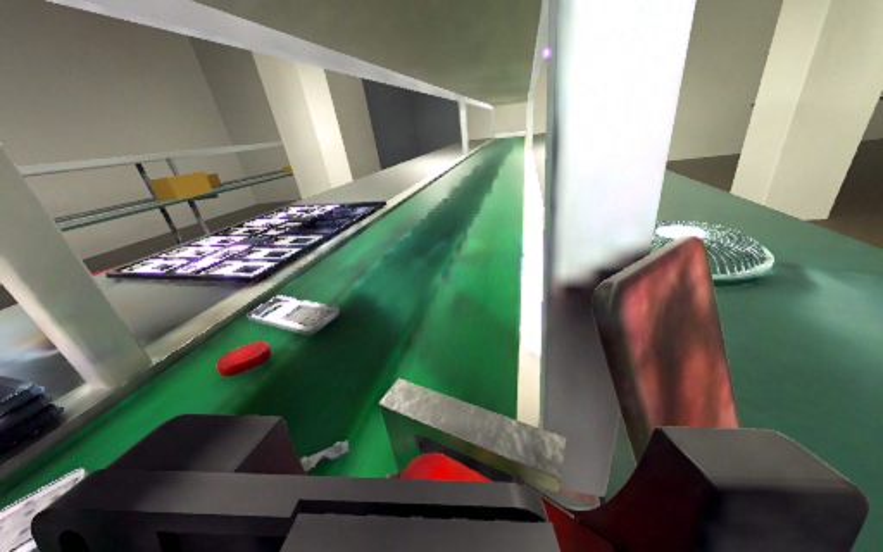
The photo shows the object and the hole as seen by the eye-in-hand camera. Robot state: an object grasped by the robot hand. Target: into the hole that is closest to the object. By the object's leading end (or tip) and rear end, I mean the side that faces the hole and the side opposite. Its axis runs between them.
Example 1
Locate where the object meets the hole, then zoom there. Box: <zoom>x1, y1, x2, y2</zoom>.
<zoom>370, 322, 600, 552</zoom>
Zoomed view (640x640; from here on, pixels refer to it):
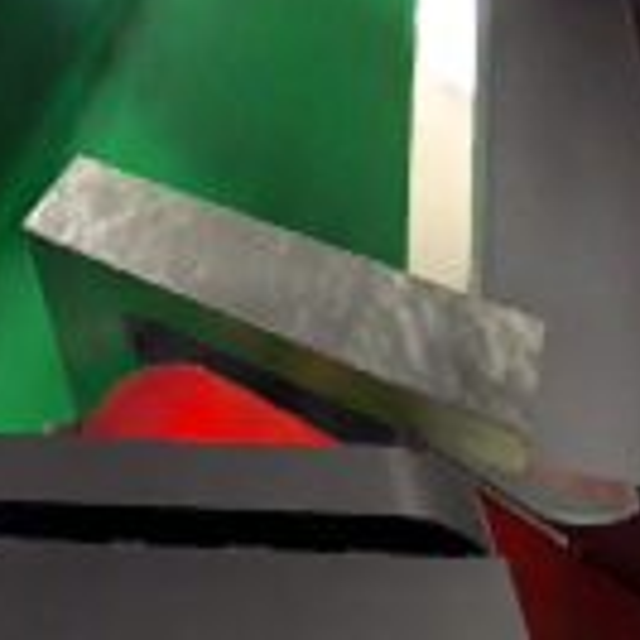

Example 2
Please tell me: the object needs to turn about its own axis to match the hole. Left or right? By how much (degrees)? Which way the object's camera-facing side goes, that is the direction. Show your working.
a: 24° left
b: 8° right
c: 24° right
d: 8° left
Across its leading end, its midline runs from [186, 370] to [384, 482]
Matched to the hole, that would run from [187, 379] to [385, 474]
So it's rolled about 8° right
So: d

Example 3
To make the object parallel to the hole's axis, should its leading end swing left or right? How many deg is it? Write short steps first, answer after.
Leading end at [280, 424]
10 mm back along its center line: [256, 482]
If it were straight, that would be at [256, 483]
The difference has a component of 0.8 px left
At about 6.69 px/mm, that's 0.8 / 6.69 = 0.1 mm
Its rear end leans asin(0.1 / 10) = 1° that way, so its leading end points right
So: Left, 1°

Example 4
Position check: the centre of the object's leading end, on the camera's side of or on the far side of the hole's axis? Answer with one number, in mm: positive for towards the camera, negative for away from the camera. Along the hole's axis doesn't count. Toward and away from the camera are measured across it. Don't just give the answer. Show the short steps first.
Leading end at [280, 424], hole at [256, 391]
Gap along the axis ≈ 8.6 mm
Pushed straight in, it lands at [299, 377]
Its miss has a component of 34.3 px towards the camera
Scale that way ≈ 2.77 px/mm
Offset = 34.3 / 2.77 = 12.4 mm
So: 12.4

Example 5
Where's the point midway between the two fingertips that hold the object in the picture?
[231, 445]

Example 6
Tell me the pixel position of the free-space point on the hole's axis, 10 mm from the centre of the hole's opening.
[233, 442]

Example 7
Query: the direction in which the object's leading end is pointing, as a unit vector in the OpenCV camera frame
[0.47, -0.44, 0.77]

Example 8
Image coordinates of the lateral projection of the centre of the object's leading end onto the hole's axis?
[236, 435]
